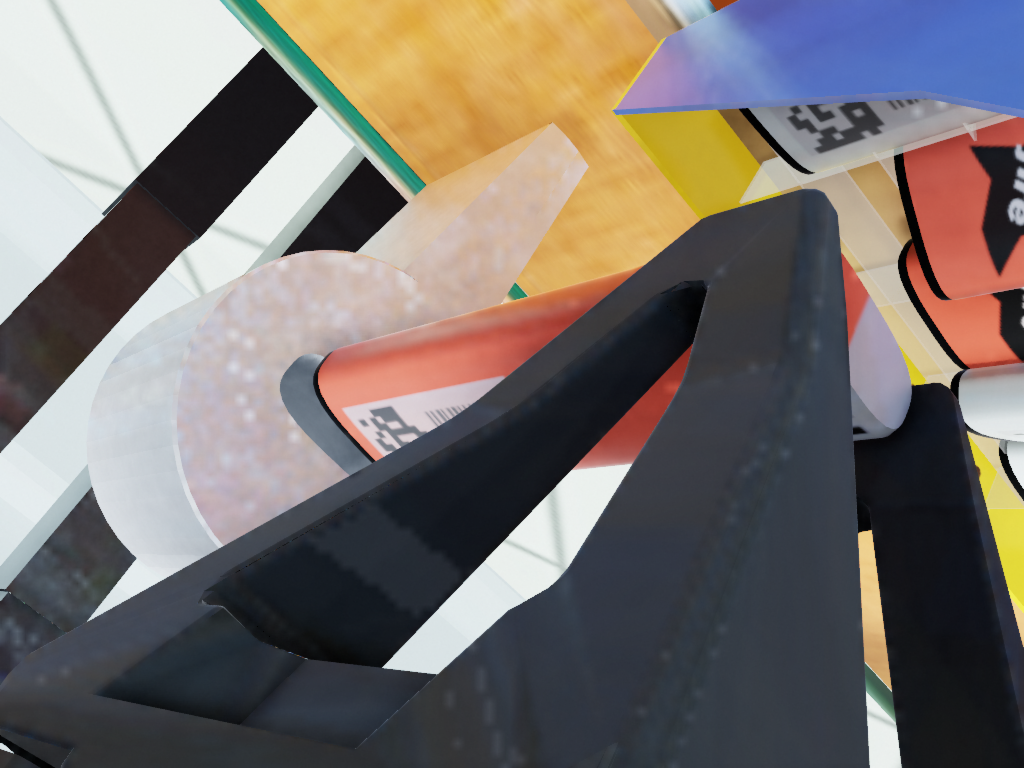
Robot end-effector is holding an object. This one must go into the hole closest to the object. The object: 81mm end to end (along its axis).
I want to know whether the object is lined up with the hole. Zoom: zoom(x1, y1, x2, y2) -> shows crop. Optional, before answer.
zoom(220, 300, 520, 600)
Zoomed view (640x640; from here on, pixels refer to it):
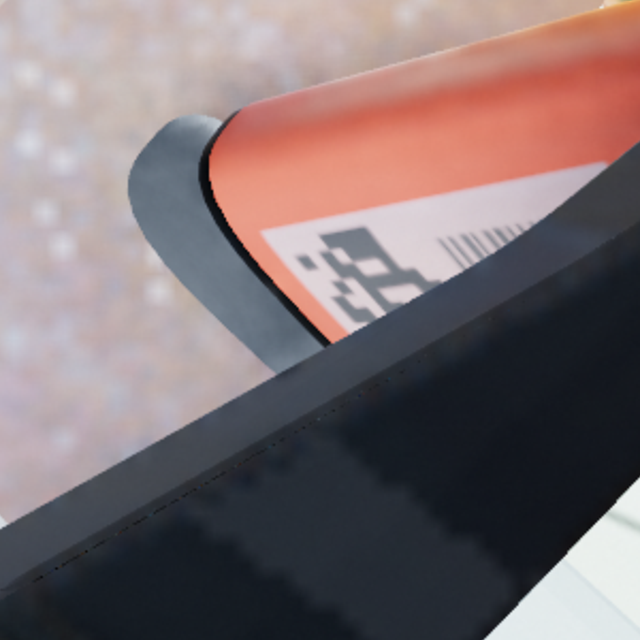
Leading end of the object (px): (328, 254)
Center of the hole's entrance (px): (274, 264)
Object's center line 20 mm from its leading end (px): (511, 221)
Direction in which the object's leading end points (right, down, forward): [-0.67, 0.13, 0.73]
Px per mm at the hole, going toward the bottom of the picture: 13.8
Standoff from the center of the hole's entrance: 7.2 mm
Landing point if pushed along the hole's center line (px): (281, 263)
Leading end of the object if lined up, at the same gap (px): (321, 256)

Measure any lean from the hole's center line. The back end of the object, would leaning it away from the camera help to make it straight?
No

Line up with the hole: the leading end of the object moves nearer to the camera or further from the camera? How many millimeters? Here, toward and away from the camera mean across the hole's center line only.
Nearer, 0.6 mm
